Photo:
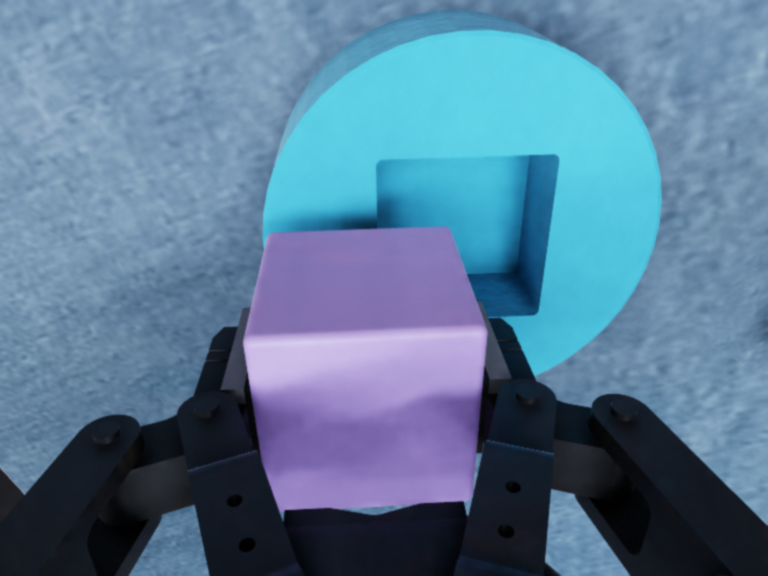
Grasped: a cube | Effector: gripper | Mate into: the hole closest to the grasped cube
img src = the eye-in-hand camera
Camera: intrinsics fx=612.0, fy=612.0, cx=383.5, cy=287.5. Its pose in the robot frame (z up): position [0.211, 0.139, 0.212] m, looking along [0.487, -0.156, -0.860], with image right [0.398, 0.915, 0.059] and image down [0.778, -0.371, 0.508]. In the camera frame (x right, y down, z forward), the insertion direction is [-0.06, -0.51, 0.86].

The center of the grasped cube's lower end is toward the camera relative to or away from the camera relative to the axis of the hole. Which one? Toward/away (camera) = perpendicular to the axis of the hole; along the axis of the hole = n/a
Away
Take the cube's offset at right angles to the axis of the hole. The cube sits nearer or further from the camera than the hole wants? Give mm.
Further, 2 mm.
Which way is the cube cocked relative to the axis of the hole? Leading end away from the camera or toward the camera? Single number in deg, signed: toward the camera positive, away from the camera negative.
0
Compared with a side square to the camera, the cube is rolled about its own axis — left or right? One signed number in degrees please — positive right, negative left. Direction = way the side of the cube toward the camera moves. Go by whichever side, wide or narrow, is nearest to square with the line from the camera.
1
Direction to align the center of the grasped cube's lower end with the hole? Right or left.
Right
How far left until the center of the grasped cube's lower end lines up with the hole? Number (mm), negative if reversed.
-34
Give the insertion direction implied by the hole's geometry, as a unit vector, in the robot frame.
[0.00, 0.00, -1.00]
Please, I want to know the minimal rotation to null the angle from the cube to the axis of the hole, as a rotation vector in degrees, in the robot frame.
[0, 0, 0]
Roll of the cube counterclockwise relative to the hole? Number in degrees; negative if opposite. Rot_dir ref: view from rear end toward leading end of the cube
0
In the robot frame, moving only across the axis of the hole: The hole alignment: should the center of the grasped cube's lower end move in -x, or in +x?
+x
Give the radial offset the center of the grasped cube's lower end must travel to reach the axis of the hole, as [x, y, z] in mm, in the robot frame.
[4.9, 34.1, 0.0]
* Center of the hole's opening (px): [463, 243]
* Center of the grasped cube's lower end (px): [361, 307]
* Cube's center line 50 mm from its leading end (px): [369, 427]
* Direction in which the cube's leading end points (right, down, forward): [-0.06, -0.51, 0.86]
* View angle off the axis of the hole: 28°
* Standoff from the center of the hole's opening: 22 mm
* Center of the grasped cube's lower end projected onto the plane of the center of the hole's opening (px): [360, 271]
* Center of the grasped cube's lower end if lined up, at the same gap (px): [476, 277]
